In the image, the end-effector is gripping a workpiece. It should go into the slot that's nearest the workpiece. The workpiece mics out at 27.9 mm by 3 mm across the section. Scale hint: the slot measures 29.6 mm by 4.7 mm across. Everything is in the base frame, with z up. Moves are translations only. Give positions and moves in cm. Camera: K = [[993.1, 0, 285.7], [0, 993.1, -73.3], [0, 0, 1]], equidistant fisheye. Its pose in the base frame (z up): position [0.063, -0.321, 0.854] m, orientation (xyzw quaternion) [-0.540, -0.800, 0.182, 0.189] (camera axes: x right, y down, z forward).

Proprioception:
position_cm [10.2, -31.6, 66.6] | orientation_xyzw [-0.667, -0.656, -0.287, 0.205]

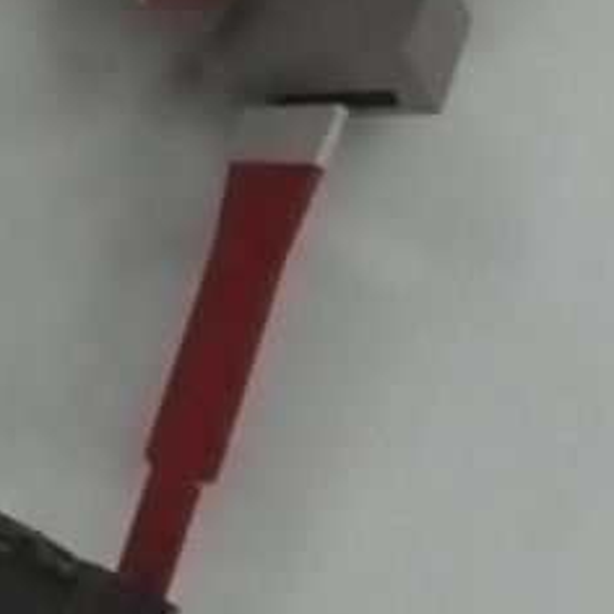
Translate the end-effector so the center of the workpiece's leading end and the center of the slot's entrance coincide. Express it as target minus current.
[-0.6, 0.7, -0.4]

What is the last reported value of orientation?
[-0.667, -0.656, -0.287, 0.205]
